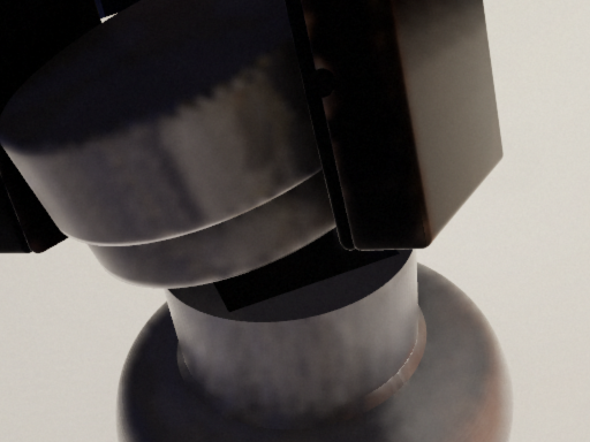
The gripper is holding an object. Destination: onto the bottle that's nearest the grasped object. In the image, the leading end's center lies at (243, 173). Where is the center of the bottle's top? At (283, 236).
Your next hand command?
Tilt the object's rear end 14° to the right, pivoting on its leading end. Move the object 3.2 mm to the right and 5.0 mm away from the viewer. Then guide it straight on.
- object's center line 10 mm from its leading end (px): (204, 92)
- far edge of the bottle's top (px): (270, 174)
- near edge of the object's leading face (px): (255, 269)
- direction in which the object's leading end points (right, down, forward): [0.40, 0.74, 0.54]
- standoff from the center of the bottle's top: 12.4 mm
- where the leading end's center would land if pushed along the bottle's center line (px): (260, 264)
